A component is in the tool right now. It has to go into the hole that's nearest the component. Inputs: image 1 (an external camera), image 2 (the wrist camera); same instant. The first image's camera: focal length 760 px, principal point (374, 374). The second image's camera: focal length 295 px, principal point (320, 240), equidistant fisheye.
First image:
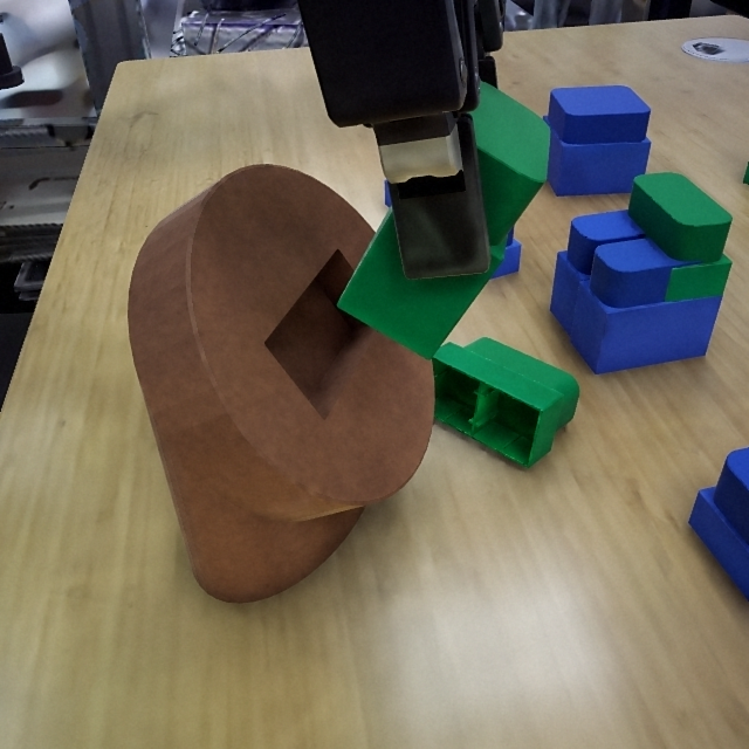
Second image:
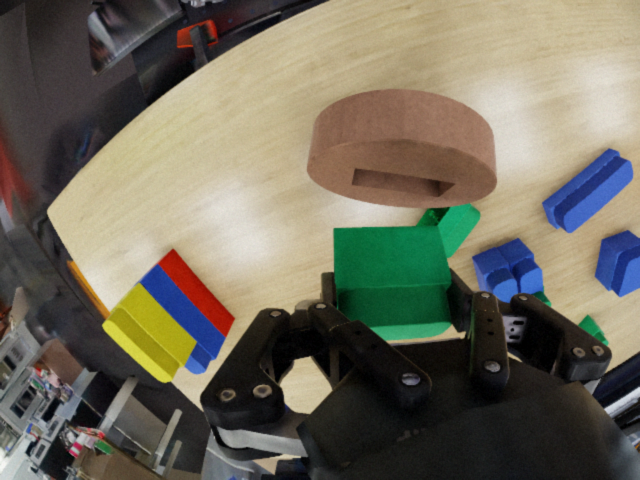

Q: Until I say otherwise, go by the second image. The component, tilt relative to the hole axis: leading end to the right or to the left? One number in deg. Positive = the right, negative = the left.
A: -12
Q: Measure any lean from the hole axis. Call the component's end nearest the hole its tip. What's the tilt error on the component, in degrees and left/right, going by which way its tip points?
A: 12° left
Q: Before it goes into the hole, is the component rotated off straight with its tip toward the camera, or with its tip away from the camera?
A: It's rotated with its tip away from the camera.
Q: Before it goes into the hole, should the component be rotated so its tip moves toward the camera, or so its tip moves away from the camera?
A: It should be rotated so its tip moves toward the camera.
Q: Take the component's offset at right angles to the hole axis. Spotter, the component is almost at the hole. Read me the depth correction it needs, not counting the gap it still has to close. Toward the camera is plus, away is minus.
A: -8.7 mm
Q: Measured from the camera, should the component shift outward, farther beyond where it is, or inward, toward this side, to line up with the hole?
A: Outward
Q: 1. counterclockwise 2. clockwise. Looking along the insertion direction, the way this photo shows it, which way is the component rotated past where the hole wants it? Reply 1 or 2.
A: 1
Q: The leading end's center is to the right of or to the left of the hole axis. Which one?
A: left
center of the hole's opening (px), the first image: (331, 328)
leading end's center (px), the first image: (403, 285)
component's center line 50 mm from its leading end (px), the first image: (490, 151)
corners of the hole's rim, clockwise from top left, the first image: (338, 247), (386, 317), (324, 421), (263, 343)
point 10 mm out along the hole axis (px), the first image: (352, 319)
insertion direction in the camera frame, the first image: [-0.77, 0.29, 0.57]
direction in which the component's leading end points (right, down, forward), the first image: [-0.46, 0.68, 0.57]
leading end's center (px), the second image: (384, 241)
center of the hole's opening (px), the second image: (401, 183)
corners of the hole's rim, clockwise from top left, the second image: (354, 168), (456, 183), (438, 197), (351, 185)
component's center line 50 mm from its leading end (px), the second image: (393, 318)
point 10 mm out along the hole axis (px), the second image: (400, 198)
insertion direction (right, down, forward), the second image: [0.13, -0.99, 0.12]
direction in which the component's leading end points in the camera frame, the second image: [0.00, -0.83, 0.56]
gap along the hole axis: 41.2 mm
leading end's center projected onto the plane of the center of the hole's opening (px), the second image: (389, 178)
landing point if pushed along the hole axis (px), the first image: (310, 327)
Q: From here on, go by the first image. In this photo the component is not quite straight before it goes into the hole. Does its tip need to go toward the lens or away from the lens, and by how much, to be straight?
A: Toward the lens, 2°
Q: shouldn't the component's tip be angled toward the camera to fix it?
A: yes
